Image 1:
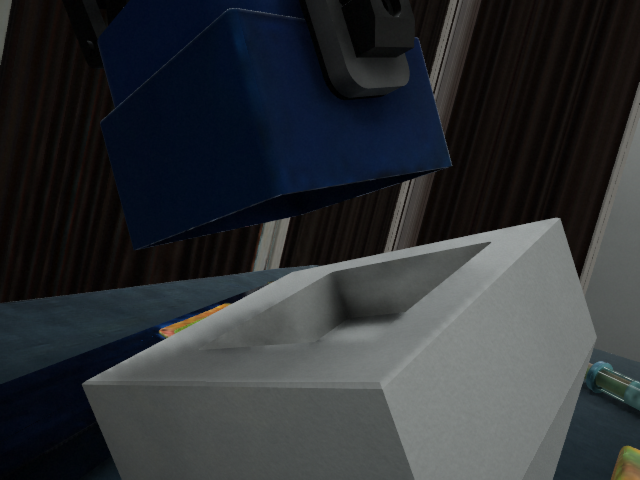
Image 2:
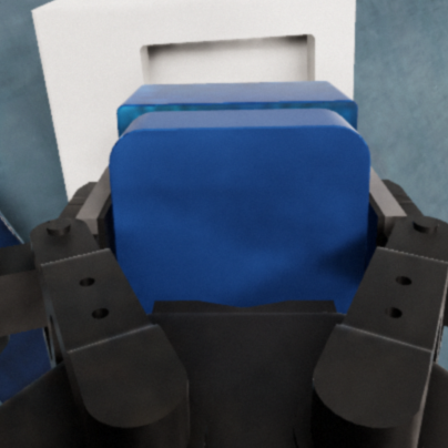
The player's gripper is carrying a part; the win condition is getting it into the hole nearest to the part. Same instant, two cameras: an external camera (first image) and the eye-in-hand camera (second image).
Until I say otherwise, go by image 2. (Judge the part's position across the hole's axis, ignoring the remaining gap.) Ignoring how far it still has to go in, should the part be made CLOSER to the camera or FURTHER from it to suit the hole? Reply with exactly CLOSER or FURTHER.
CLOSER
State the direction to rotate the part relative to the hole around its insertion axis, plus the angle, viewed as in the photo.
counterclockwise, 2°
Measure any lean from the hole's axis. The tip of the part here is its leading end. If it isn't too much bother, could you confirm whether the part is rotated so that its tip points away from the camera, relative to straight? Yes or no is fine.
Yes
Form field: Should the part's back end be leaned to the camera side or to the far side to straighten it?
The back end should be leaned 7° to the far side.
